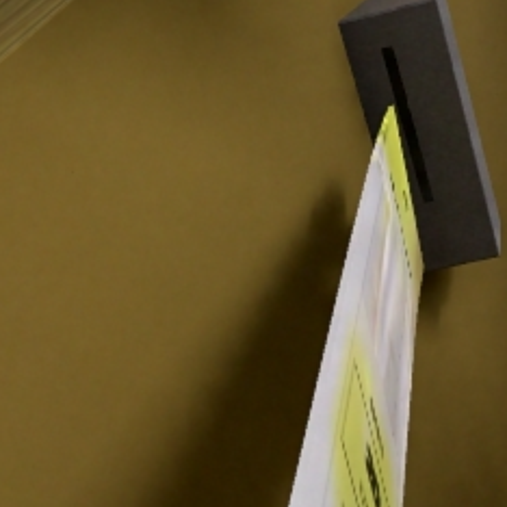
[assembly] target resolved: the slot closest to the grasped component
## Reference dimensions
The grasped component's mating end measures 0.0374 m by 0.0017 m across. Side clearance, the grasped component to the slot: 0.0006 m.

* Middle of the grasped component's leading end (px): (406, 188)
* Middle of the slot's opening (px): (408, 127)
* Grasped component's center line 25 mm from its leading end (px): (403, 219)
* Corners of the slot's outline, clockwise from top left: (381, 48), (392, 45), (434, 200), (423, 203)
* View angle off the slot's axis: 18°
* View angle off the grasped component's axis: 14°
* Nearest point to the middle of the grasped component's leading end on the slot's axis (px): (403, 157)
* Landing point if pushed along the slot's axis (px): (412, 157)
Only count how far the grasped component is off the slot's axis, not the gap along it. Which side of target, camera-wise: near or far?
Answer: Far.
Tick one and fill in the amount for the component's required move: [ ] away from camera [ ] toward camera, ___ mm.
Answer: Toward camera, 7 mm
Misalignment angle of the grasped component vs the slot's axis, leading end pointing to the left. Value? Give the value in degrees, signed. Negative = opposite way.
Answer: 1
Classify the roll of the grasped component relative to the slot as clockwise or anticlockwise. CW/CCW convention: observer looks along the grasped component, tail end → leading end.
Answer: Clockwise
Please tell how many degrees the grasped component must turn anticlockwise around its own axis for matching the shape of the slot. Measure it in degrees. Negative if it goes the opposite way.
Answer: 4
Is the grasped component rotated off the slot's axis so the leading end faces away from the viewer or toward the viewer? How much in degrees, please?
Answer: 7° away
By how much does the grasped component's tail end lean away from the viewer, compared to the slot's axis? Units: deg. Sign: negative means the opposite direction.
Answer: -7
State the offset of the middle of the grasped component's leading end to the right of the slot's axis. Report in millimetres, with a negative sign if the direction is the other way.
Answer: 2
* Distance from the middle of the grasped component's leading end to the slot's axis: 7 mm
